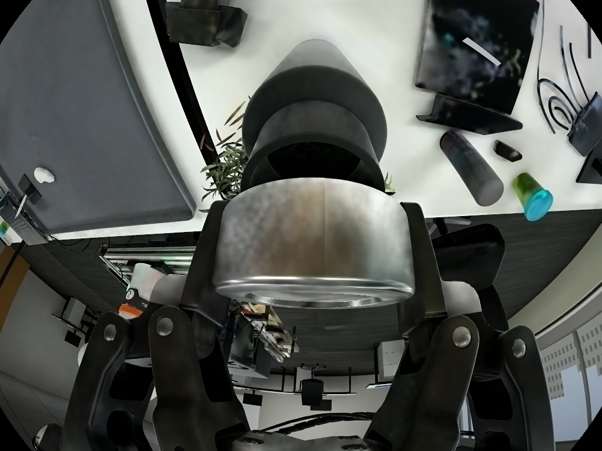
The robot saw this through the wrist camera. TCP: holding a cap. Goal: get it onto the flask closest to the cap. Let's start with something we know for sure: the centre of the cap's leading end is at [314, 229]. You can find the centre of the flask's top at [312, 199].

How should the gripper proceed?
Tilt the cap's tail end 19° toward the viewer, pivoting on its leading end. Move the cap 1.2 mm to the left and 3.0 mm toward the viewer. Then slide it straight on.
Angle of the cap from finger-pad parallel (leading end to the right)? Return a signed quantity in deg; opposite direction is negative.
0
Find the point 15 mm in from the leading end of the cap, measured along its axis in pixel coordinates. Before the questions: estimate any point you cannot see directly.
[313, 276]
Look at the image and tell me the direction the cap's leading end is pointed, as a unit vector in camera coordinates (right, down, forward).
[0.05, -0.91, 0.40]
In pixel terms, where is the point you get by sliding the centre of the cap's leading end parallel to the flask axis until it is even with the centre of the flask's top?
[315, 206]
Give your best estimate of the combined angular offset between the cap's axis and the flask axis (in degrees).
19
